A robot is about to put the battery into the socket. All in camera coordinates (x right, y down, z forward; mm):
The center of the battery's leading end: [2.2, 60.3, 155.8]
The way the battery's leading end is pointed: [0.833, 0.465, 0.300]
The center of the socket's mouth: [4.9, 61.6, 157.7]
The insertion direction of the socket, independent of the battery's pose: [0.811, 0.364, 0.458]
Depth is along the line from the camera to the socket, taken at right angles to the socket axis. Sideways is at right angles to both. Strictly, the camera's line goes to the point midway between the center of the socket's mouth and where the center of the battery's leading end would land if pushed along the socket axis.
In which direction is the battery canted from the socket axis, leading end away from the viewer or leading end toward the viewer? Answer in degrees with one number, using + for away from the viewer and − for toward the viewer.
-7.1
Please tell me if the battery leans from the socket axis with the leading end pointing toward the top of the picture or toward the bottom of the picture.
down
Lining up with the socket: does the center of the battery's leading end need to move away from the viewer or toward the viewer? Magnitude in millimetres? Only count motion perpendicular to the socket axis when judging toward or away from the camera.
0 mm
